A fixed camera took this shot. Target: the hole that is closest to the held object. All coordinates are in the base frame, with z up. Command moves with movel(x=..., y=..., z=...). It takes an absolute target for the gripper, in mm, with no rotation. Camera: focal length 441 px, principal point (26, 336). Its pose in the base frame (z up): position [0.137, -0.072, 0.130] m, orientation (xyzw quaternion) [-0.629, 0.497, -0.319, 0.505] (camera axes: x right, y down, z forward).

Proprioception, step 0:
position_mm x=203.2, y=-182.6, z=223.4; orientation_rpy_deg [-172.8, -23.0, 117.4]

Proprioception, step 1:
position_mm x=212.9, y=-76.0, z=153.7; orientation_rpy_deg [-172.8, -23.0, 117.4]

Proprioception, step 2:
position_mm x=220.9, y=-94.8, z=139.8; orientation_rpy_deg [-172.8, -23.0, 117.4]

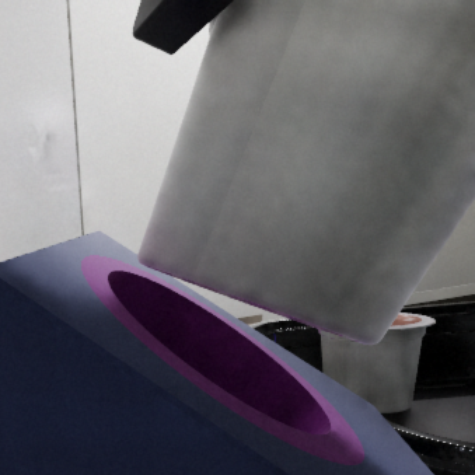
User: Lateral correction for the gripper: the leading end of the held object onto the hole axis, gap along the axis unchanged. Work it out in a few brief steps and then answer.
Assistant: Now at x=220.9, y=-94.8, z=139.8
Move by x=0.2, y=-0.4, z=-0.3
x: 220.9 + 0.2 = 221.1
y: -94.8 - 0.4 = -95.2
z: 139.8 - 0.3 = 139.5
Answer: movel(x=221.1, y=-95.2, z=139.5)
